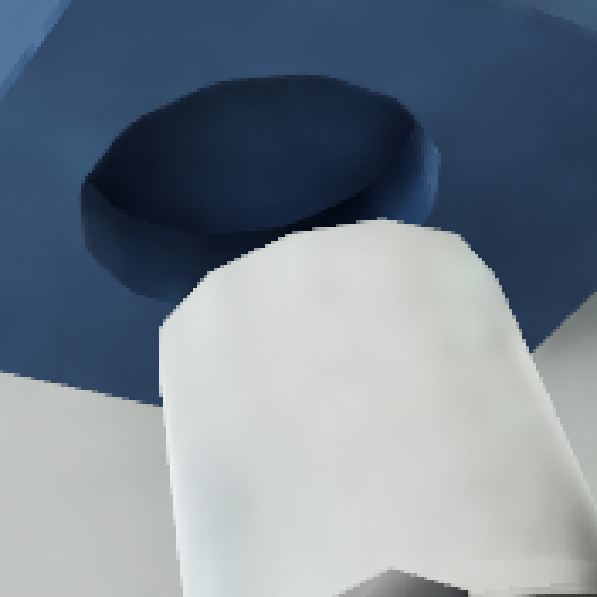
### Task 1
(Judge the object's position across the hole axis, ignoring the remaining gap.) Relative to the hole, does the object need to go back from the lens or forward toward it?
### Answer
Forward toward the lens, 6.0 mm.

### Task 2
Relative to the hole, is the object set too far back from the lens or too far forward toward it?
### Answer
Too far back from the lens, 6.0 mm.

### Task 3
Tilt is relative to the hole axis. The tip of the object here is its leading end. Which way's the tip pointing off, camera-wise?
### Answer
Toward the camera.

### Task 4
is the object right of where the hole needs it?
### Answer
yes

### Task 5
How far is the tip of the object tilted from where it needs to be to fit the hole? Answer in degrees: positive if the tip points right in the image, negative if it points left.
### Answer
-3.3°

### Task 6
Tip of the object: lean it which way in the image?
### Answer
Right

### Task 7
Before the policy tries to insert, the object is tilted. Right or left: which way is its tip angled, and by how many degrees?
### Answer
Left, 3.3 degrees
